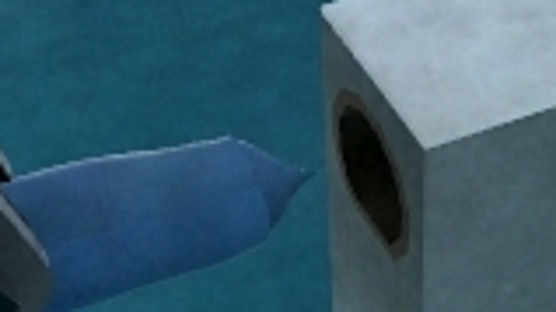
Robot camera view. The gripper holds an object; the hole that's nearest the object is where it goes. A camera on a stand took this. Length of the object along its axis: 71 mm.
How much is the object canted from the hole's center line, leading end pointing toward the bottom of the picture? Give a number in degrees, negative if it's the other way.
3.0
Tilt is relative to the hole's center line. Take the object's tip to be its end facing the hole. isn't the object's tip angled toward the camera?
yes
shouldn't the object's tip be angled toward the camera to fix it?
no
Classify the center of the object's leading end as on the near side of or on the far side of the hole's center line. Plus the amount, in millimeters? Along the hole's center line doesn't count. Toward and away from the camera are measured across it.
3.7 mm to the near side
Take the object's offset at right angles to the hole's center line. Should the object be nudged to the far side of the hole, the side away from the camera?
Yes
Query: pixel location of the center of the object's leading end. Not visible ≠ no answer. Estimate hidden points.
(316, 172)
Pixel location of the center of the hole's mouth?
(369, 176)
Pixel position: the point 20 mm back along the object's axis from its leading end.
(153, 216)
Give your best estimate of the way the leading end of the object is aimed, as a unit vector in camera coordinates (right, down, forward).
[0.96, -0.26, 0.08]
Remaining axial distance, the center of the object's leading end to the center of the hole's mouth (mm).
7.2 mm
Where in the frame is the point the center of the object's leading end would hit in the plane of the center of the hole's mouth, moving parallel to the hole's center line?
(372, 154)
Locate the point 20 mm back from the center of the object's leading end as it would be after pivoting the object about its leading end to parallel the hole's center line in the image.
(157, 224)
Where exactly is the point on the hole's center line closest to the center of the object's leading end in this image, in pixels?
(315, 194)
